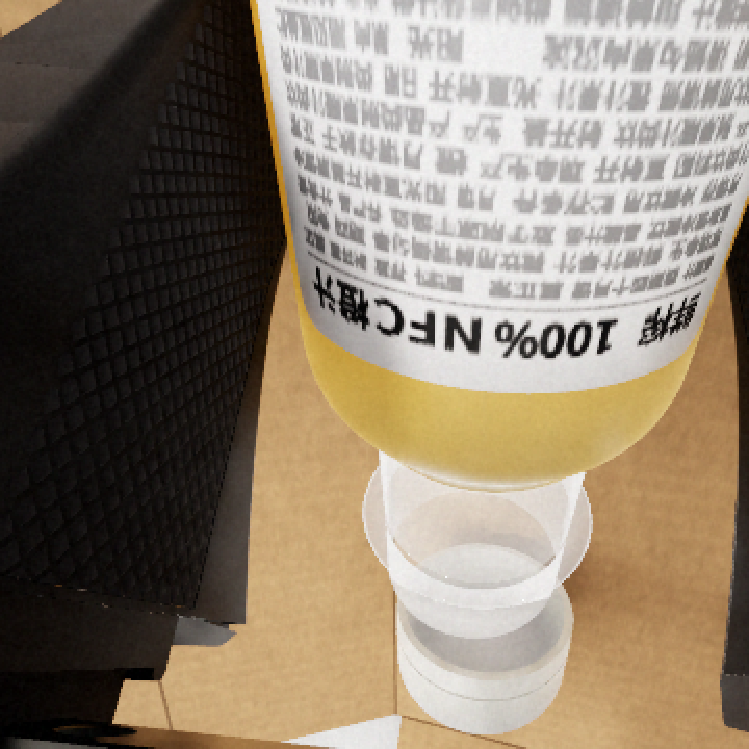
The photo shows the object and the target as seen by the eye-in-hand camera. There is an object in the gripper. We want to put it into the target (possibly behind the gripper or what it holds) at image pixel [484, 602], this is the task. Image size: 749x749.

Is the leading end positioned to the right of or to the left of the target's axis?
left

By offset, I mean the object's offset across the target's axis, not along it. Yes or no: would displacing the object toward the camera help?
No

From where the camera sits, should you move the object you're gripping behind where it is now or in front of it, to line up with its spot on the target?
Behind

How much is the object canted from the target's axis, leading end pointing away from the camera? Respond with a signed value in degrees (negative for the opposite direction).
13.9

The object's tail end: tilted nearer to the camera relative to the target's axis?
yes

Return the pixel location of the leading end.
(472, 556)

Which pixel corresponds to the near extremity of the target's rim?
(480, 672)

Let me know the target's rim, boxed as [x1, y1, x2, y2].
[405, 548, 564, 673]

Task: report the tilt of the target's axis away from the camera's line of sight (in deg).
44.7

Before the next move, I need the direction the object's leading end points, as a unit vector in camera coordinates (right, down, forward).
[-0.04, 0.80, 0.60]

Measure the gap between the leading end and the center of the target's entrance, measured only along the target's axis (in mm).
17.9

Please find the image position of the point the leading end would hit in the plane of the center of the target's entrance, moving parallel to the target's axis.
(467, 621)
